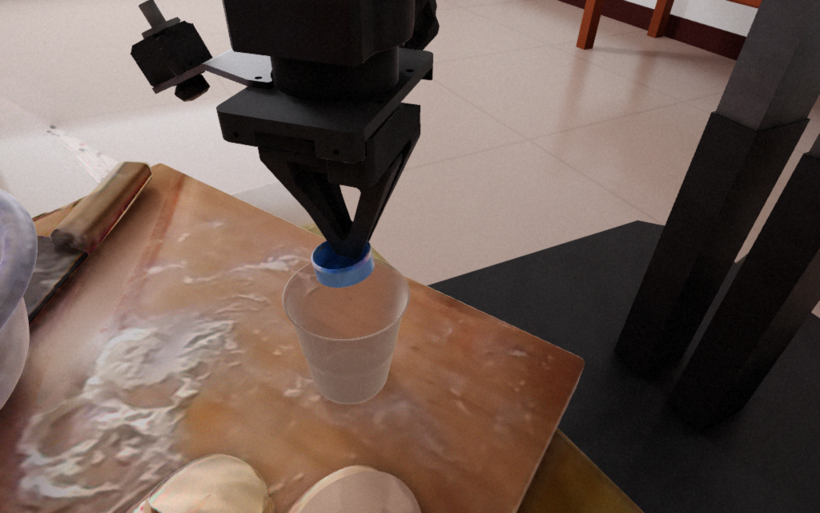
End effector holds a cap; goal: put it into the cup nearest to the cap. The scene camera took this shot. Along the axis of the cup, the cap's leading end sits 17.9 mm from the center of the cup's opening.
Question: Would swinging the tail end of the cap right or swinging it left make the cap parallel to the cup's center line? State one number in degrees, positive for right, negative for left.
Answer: 10
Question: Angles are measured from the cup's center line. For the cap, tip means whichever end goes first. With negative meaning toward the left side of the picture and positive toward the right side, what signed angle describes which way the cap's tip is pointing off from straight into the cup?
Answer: +10°
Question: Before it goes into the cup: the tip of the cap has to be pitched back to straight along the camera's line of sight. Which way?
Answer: Away from the lens
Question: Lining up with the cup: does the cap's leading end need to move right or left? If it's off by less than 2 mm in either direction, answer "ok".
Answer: ok
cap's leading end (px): (345,269)
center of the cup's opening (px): (346,292)
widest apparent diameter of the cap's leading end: 60 px
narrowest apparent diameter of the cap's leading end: 34 px
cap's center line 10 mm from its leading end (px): (341,255)
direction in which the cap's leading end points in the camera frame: [0.14, 0.81, 0.58]
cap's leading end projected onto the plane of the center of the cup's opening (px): (346,293)
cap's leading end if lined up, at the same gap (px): (345,269)
